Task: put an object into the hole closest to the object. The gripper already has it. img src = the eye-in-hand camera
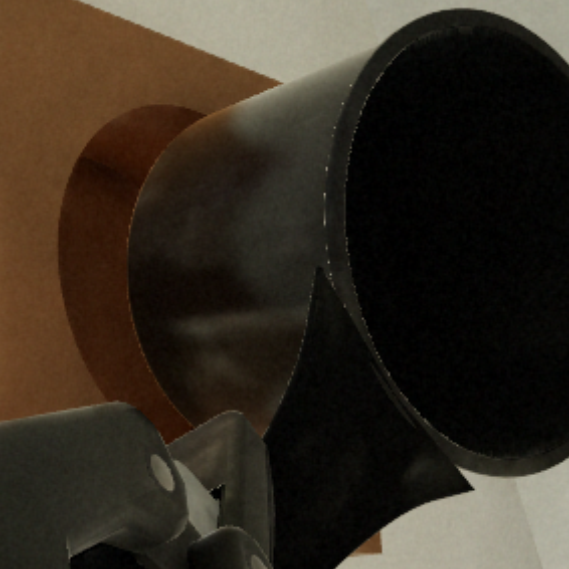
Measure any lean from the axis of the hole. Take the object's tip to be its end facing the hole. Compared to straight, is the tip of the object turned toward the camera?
No

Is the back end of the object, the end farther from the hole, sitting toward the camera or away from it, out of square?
Toward the camera

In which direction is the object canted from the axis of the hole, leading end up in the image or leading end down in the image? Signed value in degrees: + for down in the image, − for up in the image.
-3.7

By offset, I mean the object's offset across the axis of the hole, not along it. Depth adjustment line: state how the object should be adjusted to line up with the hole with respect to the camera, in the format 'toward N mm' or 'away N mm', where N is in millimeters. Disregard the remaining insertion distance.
toward 9.7 mm

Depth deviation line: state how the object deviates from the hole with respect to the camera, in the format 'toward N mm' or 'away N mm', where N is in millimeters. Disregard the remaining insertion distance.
away 9.7 mm
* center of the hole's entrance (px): (201, 283)
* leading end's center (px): (263, 284)
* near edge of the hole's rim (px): (68, 322)
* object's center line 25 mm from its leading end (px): (351, 268)
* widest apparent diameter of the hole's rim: 373 px
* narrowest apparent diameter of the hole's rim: 250 px
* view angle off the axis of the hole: 47.7°
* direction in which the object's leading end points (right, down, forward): [-0.59, 0.09, 0.80]
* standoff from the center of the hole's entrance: 7.1 mm
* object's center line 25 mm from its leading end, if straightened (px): (362, 256)
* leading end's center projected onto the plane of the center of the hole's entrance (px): (237, 292)
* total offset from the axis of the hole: 10.4 mm
